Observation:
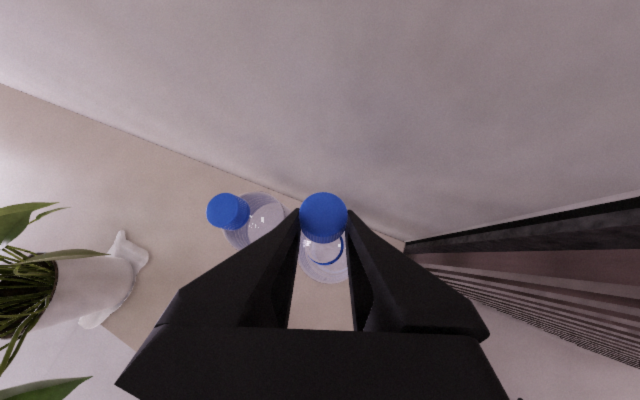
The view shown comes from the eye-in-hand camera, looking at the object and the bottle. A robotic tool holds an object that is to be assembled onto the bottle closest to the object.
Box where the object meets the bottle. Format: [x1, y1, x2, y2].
[270, 170, 380, 280]
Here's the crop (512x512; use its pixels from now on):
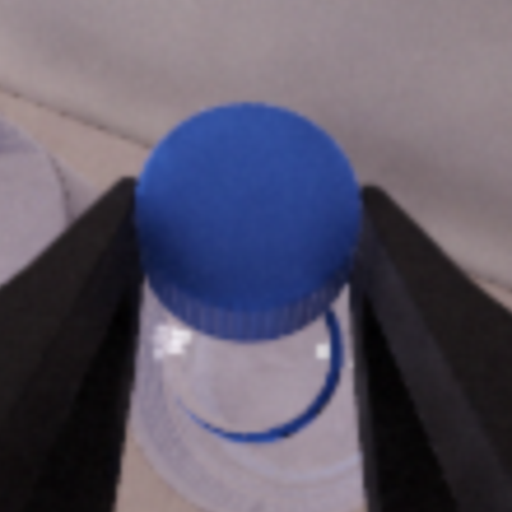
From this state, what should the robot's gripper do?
Tilt the object's tail end 7.1° left and 11.8° down in the image, pivoting on its leading end. Shift the object 2.5 mm left and 13.5 mm down in the image. Then push it straight on.
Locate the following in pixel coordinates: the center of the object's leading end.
[246, 236]
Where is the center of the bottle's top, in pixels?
[244, 345]
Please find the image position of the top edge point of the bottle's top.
[244, 260]
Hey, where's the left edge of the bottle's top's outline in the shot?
[161, 345]
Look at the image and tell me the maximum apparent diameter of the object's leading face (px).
217 px
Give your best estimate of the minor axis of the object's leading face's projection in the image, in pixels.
202 px
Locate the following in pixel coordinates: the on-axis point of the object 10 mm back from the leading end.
[247, 206]
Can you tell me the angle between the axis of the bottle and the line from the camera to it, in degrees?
7.2°
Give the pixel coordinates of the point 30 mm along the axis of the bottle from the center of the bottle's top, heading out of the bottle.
[216, 332]
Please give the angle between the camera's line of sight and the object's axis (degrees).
21.7°
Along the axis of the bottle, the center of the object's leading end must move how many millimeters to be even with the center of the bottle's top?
Unclear from nearly end-on: about 13 to 27 mm. A look from the side would help.
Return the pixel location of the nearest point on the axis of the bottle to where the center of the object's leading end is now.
[228, 338]
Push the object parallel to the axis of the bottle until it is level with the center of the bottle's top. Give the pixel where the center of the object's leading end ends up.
[260, 256]
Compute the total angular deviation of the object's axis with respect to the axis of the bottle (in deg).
13.8°
